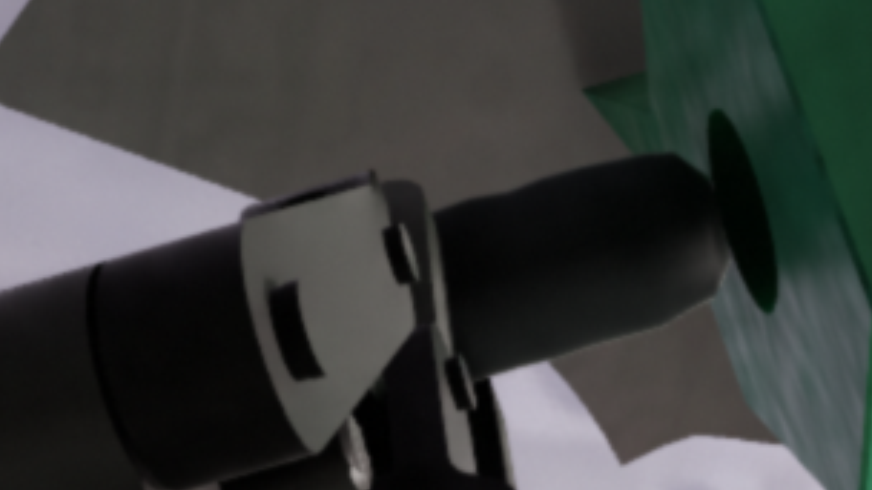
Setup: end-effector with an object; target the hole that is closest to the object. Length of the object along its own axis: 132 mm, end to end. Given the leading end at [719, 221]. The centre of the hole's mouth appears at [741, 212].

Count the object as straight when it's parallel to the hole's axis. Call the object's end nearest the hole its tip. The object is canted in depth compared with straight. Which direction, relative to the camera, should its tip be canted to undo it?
Away from the camera
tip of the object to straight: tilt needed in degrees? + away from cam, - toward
+7°
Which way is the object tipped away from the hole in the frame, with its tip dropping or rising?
dropping
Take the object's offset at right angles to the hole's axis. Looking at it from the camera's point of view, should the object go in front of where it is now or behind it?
front
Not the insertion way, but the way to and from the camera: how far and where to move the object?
6.2 mm closer to the camera
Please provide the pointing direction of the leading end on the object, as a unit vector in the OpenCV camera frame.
[0.96, -0.27, 0.05]
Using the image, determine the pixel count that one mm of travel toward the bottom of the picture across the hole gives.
8.6
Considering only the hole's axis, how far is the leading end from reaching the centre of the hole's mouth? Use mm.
1.3 mm
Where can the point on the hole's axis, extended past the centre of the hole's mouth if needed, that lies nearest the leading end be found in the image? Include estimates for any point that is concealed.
[731, 216]
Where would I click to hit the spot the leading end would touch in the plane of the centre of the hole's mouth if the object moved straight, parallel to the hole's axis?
[729, 217]
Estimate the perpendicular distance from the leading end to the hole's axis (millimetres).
6.2
